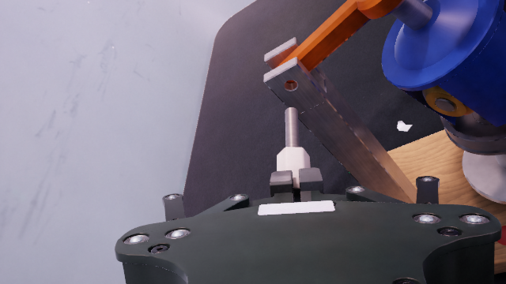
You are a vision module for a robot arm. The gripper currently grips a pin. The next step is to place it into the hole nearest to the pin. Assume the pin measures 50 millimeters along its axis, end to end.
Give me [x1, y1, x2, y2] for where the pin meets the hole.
[250, 70, 350, 170]
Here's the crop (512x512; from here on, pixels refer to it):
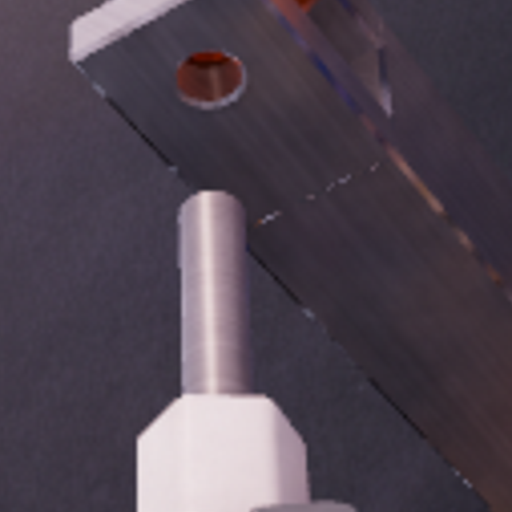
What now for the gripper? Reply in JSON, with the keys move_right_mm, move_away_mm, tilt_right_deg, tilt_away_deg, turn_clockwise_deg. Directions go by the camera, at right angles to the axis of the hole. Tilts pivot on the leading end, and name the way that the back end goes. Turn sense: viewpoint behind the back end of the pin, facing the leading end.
{"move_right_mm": 0.1, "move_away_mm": 0.2, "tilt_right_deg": 0, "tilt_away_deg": 1, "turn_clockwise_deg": 0}
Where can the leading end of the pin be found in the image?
[211, 207]
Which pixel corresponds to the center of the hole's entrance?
[209, 78]
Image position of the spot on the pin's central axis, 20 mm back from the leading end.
[217, 368]
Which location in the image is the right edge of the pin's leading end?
[244, 206]
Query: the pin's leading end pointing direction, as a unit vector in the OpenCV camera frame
[0.04, -0.74, 0.67]
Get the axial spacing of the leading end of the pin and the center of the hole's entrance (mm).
18.2
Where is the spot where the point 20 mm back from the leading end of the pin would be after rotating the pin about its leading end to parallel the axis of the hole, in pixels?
[216, 370]
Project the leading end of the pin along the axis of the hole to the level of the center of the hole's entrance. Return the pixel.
[208, 77]
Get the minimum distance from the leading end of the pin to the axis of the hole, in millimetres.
0.2
